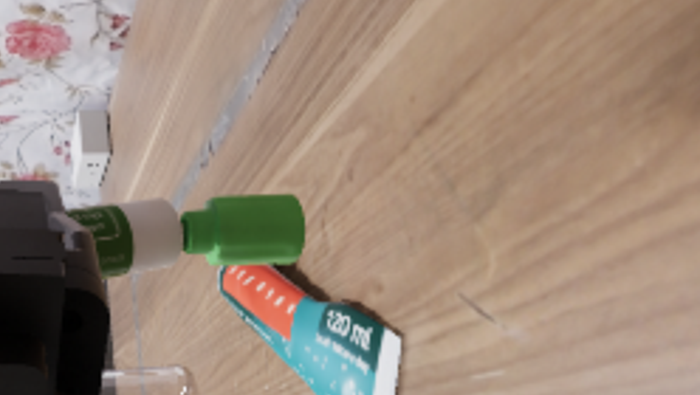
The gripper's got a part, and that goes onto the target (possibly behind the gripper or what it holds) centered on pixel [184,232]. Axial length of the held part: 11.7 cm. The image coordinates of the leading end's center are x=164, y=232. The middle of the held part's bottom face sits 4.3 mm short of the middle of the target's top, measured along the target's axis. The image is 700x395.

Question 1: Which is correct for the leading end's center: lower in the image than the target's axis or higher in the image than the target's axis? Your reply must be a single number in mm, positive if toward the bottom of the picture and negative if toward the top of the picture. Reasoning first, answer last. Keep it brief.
Leading end at x=164, y=232, target at x=184, y=232
Gap along the axis ≈ 4.3 mm
Pushed straight on, it lands at x=181, y=231
Its miss has a component of 1.2 px toward the top of the picture
Scale that way ≈ 4.09 px/mm
Offset = 1.2 / 4.09 = 0.3 mm
So: -0.3
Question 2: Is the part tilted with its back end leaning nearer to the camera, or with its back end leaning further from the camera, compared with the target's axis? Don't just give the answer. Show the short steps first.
If it were straight, the part would be seen about 77° from end-on
It's seen about 57° from end-on
Its back end leans 77 - 57 = 20° nearer to the camera, so its leading end points further from the camera
So: nearer
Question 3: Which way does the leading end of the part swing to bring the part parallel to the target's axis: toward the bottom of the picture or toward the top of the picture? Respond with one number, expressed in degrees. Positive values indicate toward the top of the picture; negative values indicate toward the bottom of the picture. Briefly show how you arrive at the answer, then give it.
Leading end at x=164, y=232
10 mm back along its center line: x=129, y=237
If it were straight, that would be at x=124, y=233
The difference has a component of 4.3 px toward the bottom of the picture
At about 4.15 px/mm, that's 4.3 / 4.15 = 1.0 mm
Its back end leans asin(1.0 / 10) = 6° that way, so its leading end points toward the top of the picture
So: -6
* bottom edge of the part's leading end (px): x=168, y=266
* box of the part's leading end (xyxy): [145, 197, 184, 266]
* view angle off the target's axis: 76°
